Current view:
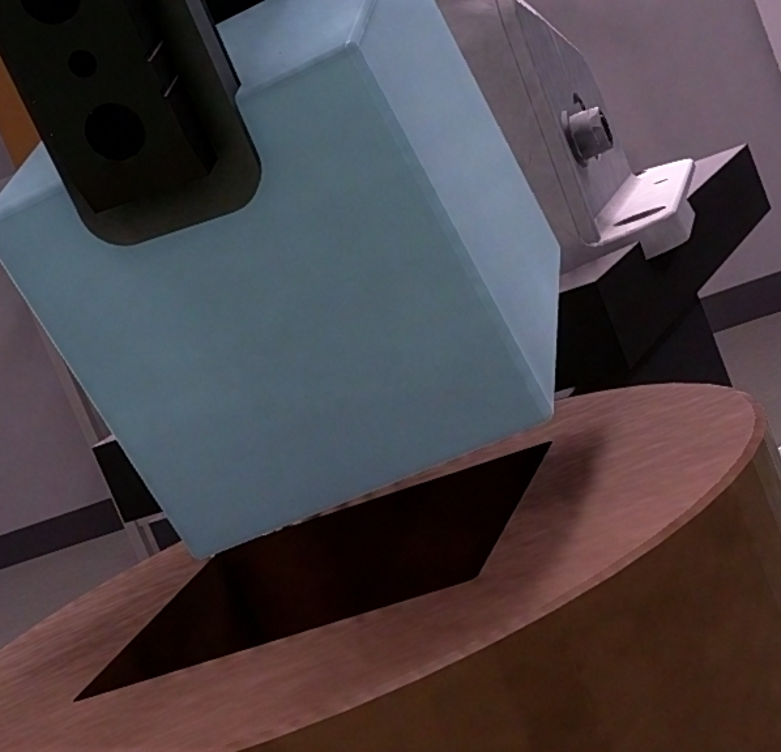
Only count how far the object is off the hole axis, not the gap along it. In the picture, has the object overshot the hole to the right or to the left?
It has overshot to the right.
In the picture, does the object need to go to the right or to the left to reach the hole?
It needs to go to the left.
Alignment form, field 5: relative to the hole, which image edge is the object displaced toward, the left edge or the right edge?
Right edge
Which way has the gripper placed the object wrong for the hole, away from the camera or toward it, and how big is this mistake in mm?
Away from the camera, 7.4 mm.
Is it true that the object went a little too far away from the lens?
Yes
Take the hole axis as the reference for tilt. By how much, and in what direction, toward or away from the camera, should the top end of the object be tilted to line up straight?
13.1° away from the camera
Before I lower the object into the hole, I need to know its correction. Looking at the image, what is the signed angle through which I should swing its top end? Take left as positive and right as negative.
-7.5°
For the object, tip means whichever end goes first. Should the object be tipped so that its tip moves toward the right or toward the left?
Its tip should move toward the left.
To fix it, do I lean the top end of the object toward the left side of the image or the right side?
Right side
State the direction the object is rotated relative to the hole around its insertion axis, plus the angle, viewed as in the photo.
counterclockwise, 2.2°
